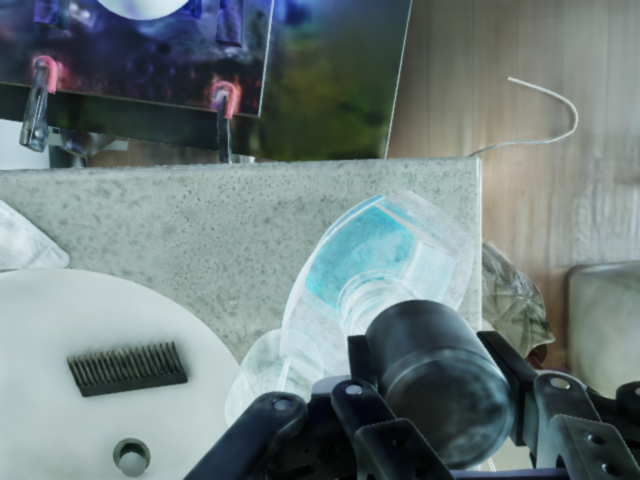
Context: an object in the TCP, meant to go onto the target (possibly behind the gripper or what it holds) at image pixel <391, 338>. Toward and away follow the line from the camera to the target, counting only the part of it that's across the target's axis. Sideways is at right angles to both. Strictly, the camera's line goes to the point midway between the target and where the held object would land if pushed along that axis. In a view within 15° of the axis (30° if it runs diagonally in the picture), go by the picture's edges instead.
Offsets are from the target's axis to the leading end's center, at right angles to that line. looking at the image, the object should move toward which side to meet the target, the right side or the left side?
the left side
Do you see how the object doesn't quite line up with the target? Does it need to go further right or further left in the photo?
It needs to go further left.
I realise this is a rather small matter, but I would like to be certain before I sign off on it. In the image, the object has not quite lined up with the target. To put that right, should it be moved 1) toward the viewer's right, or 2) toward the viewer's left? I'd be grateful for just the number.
2
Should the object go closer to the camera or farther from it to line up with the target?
Closer
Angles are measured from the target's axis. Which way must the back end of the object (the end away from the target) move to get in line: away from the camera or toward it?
Toward it
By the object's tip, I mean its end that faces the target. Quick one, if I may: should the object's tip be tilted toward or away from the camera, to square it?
Away
